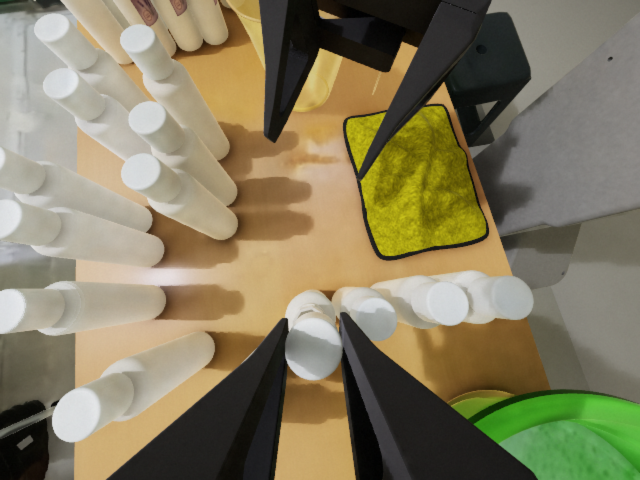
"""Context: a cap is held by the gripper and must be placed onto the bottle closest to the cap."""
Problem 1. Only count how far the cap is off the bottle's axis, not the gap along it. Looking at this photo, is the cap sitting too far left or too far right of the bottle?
It's sitting too far right.

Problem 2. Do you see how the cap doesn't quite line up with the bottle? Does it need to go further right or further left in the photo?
It needs to go further left.

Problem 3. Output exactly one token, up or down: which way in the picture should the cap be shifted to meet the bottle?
up
